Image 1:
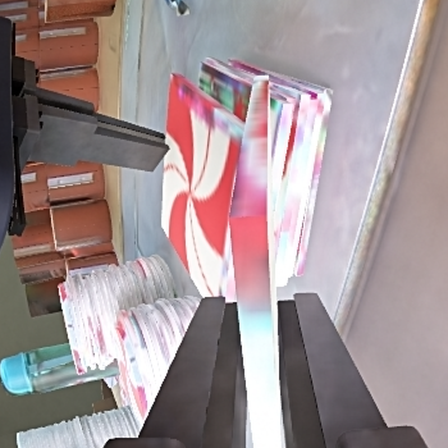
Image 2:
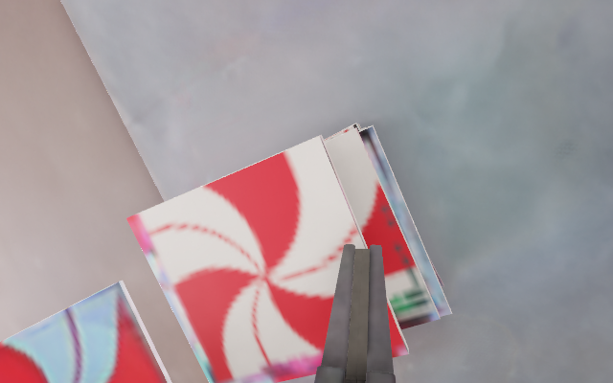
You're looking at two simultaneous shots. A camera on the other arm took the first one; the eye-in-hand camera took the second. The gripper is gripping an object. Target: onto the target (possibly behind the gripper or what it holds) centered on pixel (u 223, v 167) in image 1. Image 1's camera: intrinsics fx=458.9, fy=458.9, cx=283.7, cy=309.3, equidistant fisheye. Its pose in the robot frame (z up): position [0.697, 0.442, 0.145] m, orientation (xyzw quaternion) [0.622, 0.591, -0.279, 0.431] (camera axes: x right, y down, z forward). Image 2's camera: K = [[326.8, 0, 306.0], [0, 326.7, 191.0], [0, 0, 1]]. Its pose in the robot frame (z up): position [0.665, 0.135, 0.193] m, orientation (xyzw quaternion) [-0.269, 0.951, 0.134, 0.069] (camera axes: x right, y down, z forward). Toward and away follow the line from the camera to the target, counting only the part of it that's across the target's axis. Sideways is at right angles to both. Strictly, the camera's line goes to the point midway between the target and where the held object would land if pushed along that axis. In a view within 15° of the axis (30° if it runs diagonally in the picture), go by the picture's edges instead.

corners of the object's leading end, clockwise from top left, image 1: [178, 72], [259, 134], [229, 327], [168, 225]
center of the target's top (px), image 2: [304, 262]
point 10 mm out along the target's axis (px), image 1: [206, 169]
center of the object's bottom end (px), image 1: [200, 191]
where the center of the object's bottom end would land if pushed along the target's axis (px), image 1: [233, 187]
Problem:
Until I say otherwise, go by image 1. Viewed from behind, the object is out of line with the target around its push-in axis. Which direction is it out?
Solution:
Clockwise
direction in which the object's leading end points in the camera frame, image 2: [0.20, -0.22, 0.96]
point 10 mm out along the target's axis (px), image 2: [300, 271]
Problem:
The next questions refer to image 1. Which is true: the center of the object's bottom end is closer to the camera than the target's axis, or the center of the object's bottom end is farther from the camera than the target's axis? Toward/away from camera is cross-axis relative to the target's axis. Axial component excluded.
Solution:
closer
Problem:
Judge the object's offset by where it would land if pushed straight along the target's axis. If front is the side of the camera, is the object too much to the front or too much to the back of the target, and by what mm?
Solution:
Too much to the front, 10.5 mm.
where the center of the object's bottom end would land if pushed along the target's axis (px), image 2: [275, 261]
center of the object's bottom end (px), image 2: [263, 278]
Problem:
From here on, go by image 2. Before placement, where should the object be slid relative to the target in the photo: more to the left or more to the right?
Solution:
It should be slid more to the right.
